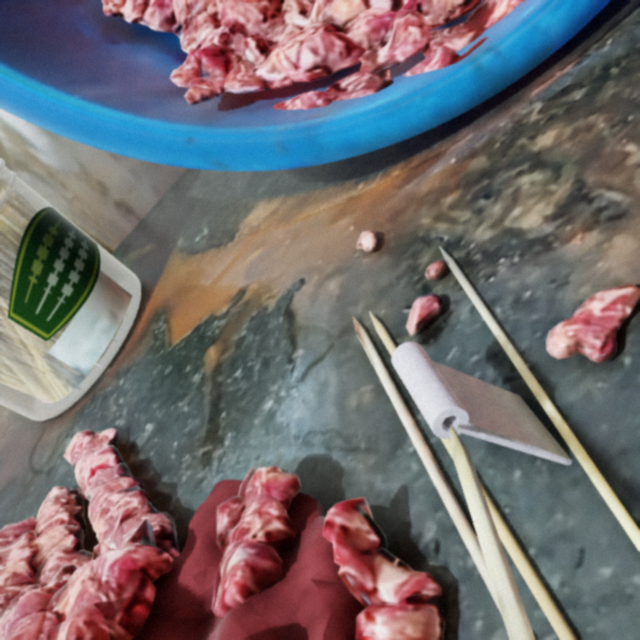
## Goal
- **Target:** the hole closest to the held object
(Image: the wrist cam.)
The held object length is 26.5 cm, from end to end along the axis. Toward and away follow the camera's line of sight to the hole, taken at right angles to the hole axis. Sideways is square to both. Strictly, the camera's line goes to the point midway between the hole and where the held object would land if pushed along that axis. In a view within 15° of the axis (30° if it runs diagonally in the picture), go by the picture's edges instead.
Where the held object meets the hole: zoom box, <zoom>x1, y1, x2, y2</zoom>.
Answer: <zoom>400, 380, 520, 500</zoom>
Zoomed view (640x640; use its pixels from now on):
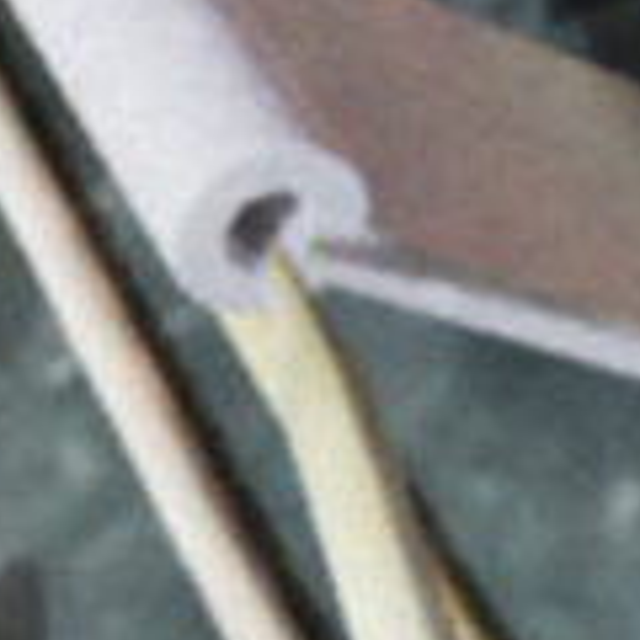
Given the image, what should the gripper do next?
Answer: Tilt the held object's tail end 7° right and 14° away from the camera, pivoting on its leading end. Then slide it straight in.
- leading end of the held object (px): (274, 246)
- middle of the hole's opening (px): (270, 232)
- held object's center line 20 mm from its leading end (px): (340, 445)
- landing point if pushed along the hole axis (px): (265, 233)
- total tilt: 16°
